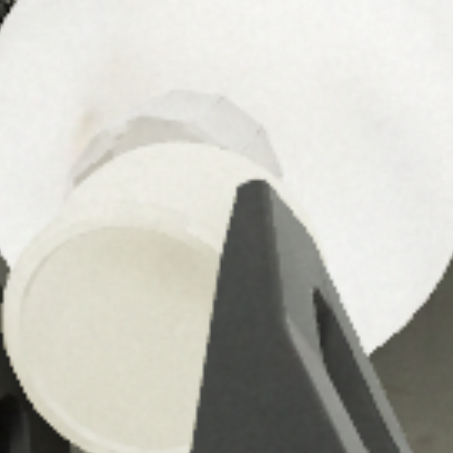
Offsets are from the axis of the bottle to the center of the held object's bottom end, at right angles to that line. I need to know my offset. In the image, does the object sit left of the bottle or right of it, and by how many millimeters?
Right of it, 9 mm
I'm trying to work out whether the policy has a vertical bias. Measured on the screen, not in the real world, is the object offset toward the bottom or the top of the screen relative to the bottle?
Bottom
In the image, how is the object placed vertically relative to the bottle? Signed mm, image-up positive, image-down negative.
-3 mm
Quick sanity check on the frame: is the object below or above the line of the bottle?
Below
